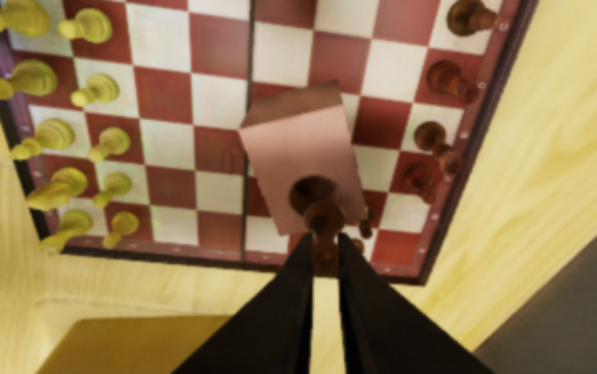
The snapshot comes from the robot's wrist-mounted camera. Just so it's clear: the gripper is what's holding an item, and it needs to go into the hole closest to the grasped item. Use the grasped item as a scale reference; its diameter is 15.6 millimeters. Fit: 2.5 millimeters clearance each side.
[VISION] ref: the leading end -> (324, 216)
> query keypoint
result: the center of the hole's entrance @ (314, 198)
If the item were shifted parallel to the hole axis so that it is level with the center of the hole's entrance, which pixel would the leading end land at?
(324, 203)
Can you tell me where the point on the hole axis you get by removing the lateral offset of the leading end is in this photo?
(314, 210)
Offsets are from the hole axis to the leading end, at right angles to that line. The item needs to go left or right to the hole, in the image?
Left
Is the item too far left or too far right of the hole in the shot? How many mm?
Right, 4.0 mm
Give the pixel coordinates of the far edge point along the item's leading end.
(324, 232)
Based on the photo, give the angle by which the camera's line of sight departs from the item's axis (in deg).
36°
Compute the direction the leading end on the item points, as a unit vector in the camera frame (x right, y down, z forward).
[-0.01, -0.43, 0.90]
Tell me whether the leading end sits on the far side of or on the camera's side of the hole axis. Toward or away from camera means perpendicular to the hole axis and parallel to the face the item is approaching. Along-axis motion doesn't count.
far side
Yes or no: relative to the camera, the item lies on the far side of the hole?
Yes
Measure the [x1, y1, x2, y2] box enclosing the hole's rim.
[289, 176, 340, 218]
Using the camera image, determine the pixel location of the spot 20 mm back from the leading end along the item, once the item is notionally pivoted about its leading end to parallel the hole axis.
(325, 253)
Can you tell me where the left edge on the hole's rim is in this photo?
(289, 198)
